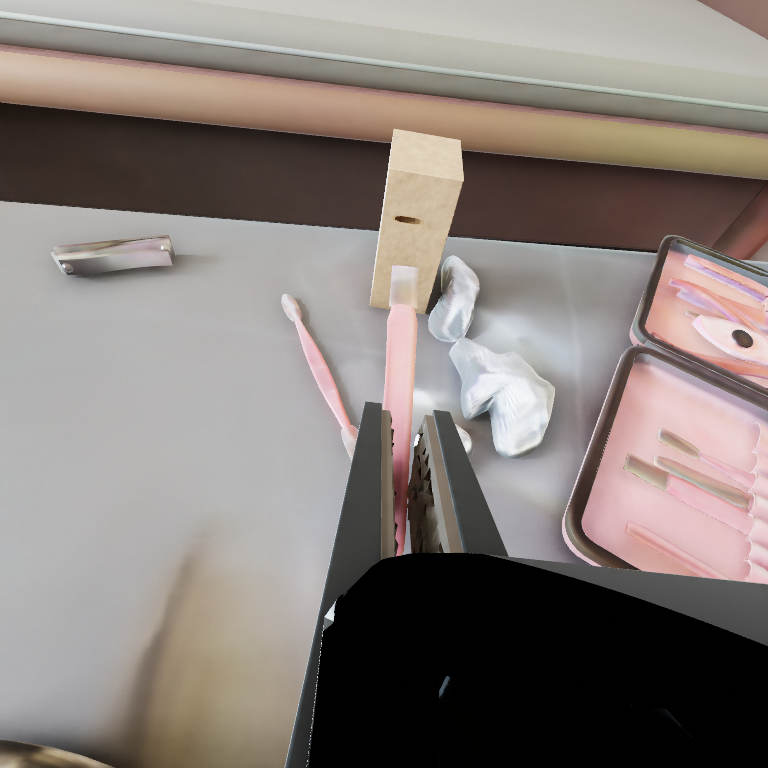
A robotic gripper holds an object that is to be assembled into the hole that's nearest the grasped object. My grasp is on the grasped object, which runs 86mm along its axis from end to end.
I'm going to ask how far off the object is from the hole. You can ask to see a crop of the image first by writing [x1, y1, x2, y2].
[280, 130, 510, 360]
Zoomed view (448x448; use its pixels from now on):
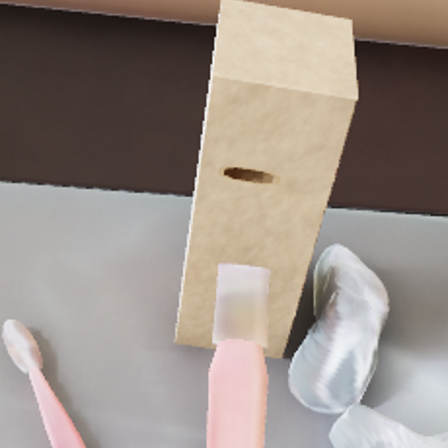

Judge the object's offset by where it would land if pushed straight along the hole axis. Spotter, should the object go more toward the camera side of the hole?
No

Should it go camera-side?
No.

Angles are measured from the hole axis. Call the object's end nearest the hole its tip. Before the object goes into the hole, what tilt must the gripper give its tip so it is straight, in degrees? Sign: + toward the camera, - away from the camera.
-15°

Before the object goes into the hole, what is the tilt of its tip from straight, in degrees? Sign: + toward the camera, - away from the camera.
+15°
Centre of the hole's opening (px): (249, 175)
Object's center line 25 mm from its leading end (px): (236, 404)
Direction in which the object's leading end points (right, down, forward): [0.06, -0.93, 0.37]
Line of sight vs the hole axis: 32 degrees
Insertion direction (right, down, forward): [0.07, -0.80, 0.60]
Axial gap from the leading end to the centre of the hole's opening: 31.4 mm
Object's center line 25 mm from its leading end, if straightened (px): (237, 377)
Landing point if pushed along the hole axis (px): (250, 160)
